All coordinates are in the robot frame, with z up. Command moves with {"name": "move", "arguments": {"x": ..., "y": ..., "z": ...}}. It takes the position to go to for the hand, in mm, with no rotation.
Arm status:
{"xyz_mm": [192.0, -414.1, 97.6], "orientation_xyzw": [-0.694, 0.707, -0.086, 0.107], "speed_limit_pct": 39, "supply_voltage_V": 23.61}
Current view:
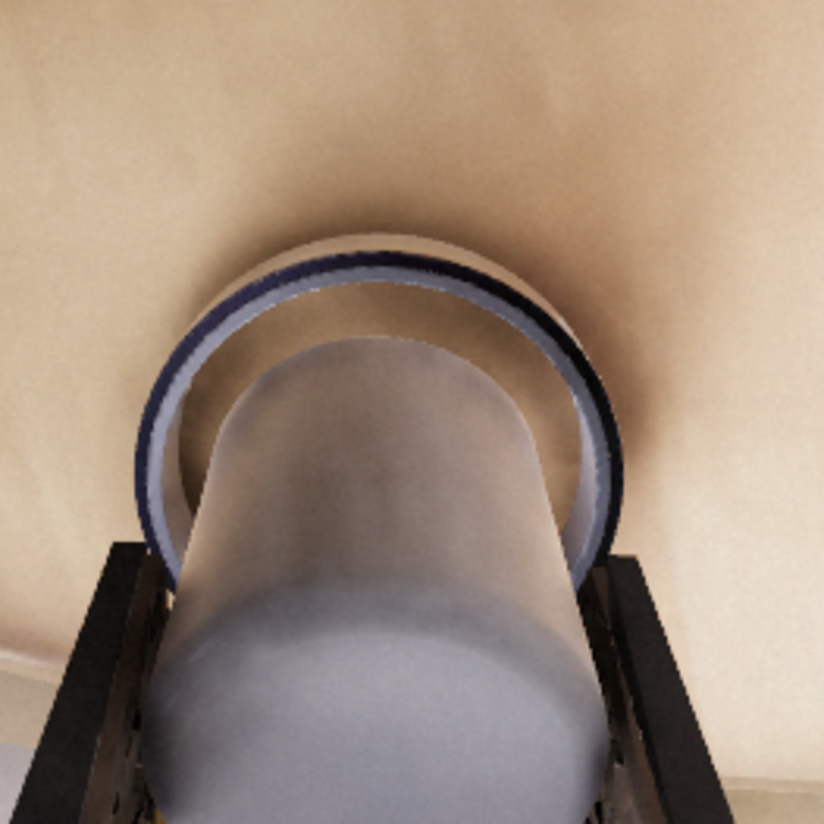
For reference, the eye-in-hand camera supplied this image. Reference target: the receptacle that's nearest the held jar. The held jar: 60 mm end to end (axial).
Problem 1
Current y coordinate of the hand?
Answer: -414.1

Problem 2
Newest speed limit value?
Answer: 39%

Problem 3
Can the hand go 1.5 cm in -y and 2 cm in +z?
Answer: {"name": "move", "arguments": {"x": 192.0, "y": -429.1, "z": 117.6}}
